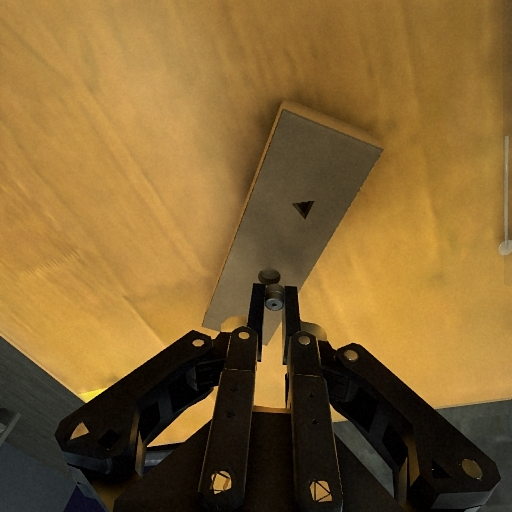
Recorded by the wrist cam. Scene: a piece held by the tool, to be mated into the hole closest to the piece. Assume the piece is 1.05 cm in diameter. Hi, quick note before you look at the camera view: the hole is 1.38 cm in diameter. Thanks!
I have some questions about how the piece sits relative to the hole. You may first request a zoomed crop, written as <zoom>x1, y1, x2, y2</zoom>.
<zoom>220, 230, 320, 330</zoom>
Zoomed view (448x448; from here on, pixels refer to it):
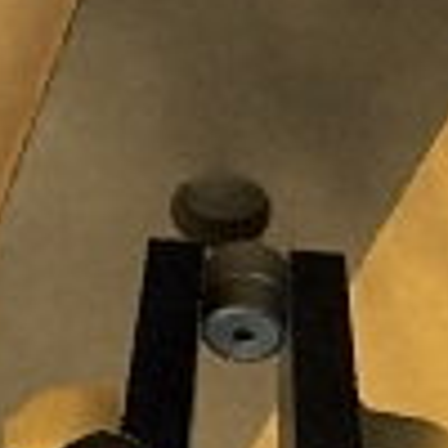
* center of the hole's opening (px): (220, 211)
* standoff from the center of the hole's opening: 18.4 mm
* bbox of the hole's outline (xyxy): [170, 171, 271, 250]

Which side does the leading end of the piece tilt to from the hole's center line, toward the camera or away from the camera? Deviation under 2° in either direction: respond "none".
toward

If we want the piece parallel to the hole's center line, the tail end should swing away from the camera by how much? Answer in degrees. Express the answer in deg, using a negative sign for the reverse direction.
-5
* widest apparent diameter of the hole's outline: 101 px
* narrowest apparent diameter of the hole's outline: 78 px
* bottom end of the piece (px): (247, 268)

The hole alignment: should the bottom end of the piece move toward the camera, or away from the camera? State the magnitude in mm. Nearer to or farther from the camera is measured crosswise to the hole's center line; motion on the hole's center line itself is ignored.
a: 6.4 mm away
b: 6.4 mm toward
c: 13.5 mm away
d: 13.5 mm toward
a
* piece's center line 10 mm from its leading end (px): (243, 330)
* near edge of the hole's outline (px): (223, 171)
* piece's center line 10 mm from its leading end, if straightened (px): (244, 325)
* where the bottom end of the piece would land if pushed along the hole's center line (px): (251, 177)
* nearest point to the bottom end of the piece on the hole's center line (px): (213, 304)
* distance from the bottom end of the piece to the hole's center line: 7.5 mm
